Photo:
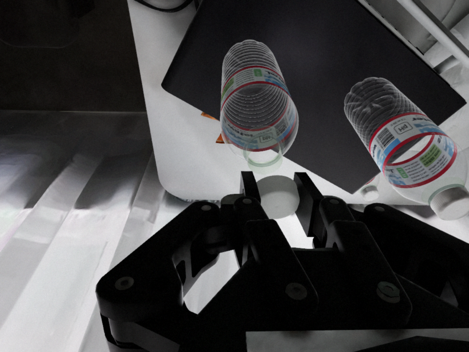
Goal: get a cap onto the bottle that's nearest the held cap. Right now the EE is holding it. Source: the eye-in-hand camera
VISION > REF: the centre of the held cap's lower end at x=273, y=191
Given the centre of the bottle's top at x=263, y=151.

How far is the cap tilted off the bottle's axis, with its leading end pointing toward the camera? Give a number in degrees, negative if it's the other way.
+6
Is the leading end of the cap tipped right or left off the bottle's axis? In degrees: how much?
0 degrees
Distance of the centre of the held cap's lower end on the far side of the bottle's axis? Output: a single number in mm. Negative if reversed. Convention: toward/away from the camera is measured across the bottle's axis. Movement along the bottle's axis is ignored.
+2
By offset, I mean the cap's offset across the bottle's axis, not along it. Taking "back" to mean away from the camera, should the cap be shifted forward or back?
forward
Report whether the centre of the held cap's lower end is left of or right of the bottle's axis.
Right
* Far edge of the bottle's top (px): x=266, y=167
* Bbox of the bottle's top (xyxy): [243, 133, 283, 167]
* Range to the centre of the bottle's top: 19.8 cm
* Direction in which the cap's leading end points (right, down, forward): [-0.04, -0.71, 0.70]
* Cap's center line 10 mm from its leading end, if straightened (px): x=275, y=203
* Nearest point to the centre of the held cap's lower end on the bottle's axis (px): x=269, y=189
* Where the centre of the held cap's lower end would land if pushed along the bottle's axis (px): x=267, y=152
